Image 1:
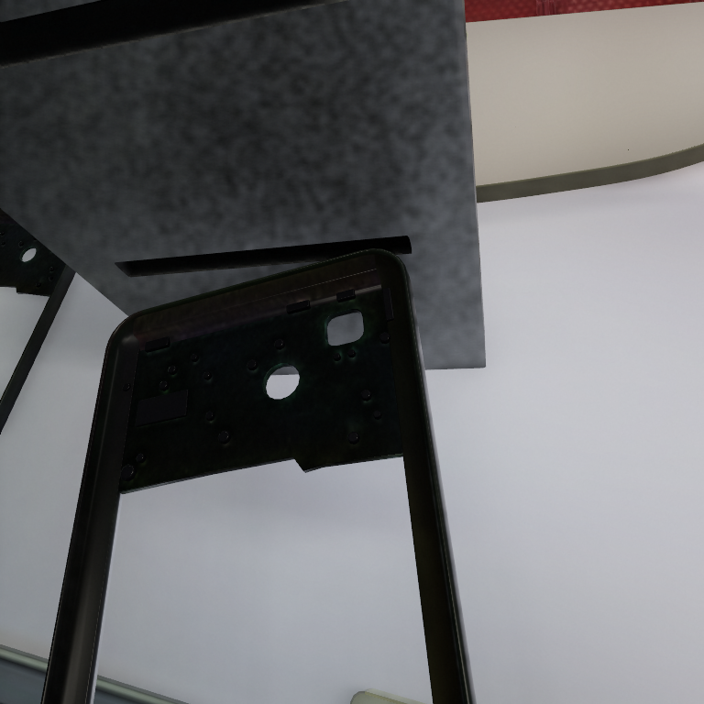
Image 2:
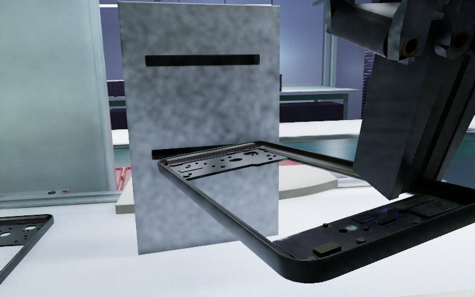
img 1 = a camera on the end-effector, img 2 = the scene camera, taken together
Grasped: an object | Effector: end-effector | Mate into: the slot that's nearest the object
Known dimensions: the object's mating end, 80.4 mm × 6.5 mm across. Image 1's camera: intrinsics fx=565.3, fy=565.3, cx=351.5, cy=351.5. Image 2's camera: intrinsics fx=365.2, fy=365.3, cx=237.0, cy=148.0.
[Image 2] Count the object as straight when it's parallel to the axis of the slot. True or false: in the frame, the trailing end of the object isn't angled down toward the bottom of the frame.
True
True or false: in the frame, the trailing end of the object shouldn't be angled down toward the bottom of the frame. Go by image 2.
False
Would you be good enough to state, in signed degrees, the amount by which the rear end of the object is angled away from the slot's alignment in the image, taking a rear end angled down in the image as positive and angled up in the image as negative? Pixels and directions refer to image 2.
-4°
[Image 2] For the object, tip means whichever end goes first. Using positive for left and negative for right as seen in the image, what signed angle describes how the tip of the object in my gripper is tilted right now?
9°
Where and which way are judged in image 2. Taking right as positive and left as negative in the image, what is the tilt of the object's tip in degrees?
-9°
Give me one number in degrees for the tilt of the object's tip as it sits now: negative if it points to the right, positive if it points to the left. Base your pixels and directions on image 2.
+9°
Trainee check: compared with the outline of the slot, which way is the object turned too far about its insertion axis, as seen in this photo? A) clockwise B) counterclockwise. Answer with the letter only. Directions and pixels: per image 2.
B
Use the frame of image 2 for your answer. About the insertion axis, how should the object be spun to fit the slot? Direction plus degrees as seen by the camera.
CW 5°
